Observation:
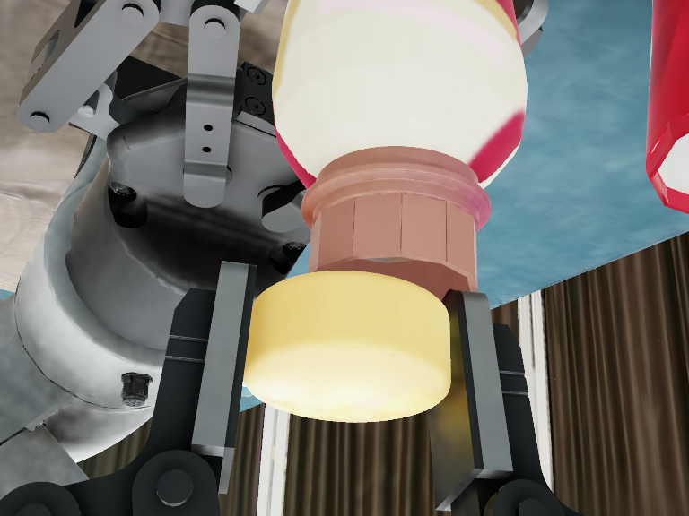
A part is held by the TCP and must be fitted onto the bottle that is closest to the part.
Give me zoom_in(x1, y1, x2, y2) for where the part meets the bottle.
zoom_in(130, 126, 520, 516)
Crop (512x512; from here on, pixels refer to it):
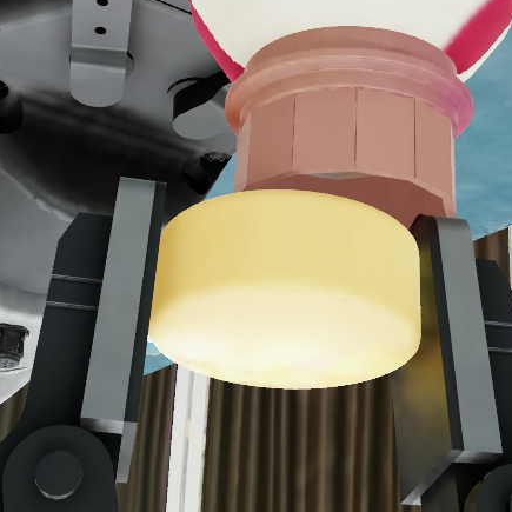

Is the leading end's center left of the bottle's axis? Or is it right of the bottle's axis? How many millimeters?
left, 8 mm

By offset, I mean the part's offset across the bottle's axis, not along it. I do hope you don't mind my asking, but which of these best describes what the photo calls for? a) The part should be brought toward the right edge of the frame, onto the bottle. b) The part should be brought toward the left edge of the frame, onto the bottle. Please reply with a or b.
a

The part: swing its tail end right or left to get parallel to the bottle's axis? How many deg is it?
left, 1 degree

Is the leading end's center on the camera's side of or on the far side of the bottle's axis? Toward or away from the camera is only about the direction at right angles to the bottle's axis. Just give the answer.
far side

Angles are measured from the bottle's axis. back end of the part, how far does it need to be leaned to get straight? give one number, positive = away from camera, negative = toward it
+7°

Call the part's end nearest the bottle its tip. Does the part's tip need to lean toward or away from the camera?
It needs to lean toward the camera.

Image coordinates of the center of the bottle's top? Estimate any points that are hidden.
x=343, y=214

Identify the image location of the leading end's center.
x=290, y=244

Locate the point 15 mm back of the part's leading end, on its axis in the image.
x=286, y=339

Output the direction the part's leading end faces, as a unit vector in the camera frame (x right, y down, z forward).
[0.04, -0.86, 0.51]

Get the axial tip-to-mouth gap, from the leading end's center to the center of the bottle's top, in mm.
5 mm

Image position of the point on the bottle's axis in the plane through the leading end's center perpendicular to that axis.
x=342, y=242

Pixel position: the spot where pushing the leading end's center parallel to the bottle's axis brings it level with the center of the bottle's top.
x=292, y=215

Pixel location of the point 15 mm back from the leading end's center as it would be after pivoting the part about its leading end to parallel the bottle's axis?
x=284, y=343
